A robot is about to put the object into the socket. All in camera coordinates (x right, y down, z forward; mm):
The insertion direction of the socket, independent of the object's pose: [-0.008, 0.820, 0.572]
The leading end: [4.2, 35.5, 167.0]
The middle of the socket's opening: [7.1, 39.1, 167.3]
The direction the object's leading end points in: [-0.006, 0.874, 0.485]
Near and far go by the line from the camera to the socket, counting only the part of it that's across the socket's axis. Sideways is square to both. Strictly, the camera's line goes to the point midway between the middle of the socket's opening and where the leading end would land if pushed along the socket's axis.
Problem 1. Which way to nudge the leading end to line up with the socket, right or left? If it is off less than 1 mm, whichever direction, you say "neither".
Right

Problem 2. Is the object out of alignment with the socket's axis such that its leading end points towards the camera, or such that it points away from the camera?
Towards

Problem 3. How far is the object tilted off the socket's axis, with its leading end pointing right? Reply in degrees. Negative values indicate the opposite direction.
0

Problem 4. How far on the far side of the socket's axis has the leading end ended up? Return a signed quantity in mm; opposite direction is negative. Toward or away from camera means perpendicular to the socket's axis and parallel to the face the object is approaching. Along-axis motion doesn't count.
1.6
